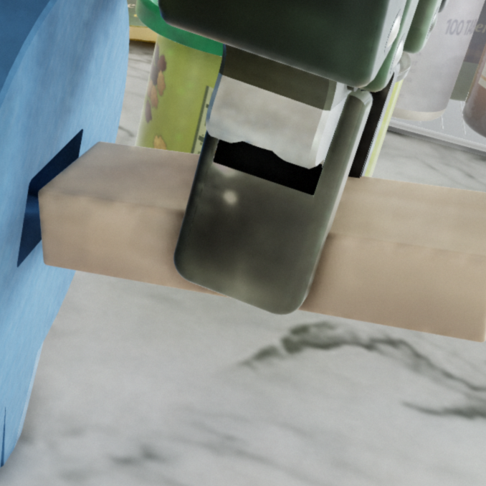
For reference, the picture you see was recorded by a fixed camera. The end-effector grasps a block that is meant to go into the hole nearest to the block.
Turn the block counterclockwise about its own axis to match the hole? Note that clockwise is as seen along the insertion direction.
no

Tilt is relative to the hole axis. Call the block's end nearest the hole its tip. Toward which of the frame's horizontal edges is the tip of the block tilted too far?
Toward the bottom edge

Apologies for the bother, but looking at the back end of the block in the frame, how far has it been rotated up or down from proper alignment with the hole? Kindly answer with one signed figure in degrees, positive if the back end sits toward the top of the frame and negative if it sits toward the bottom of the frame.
+7.5°

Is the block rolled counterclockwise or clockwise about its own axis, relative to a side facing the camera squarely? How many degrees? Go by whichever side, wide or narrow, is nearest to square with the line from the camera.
counterclockwise, 27.7 degrees

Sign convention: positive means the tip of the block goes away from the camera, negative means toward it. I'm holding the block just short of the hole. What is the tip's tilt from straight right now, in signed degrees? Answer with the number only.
11.7

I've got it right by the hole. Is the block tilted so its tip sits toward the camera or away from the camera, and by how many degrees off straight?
Tip away from the camera, 11.7°

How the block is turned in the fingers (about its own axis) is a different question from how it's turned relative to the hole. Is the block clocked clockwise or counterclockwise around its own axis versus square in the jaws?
counterclockwise

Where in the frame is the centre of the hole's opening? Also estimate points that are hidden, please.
[51, 194]

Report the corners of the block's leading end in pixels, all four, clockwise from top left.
[35, 190], [97, 139], [100, 208], [41, 266]

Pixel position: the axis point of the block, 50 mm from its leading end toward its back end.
[339, 241]

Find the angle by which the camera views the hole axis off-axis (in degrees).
75.2 degrees

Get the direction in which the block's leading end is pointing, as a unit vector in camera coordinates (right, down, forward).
[-0.94, -0.14, 0.31]

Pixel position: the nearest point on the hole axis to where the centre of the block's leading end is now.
[70, 200]

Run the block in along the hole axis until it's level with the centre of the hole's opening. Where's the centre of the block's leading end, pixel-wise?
[51, 194]

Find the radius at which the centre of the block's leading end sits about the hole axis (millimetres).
0.1 mm
